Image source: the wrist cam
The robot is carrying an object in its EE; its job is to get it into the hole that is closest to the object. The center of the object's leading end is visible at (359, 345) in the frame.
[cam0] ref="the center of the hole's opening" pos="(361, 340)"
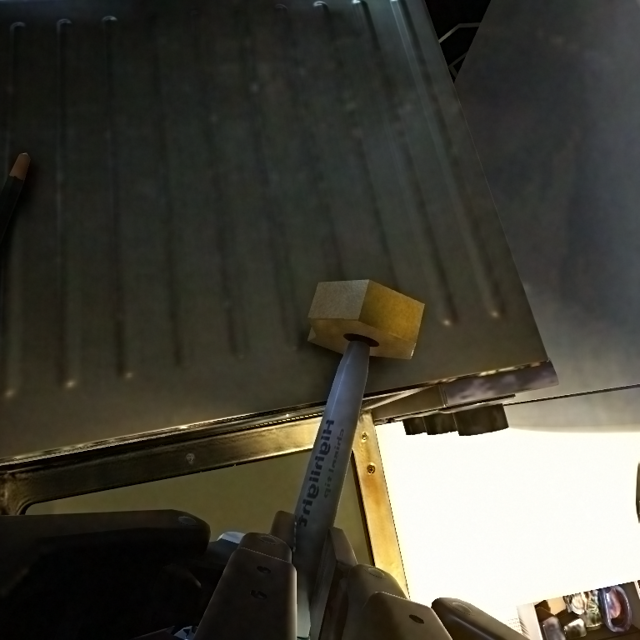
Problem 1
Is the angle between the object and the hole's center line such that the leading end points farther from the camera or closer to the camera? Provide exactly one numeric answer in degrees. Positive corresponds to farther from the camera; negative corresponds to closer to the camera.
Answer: 12
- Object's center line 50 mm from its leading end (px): (328, 465)
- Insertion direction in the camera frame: [0.28, -0.92, 0.28]
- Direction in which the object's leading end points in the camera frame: [0.28, -0.83, 0.48]
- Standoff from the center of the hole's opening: 3 mm
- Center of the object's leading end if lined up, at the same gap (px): (359, 347)
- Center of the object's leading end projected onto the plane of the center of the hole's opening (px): (361, 338)
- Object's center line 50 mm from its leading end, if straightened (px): (327, 466)
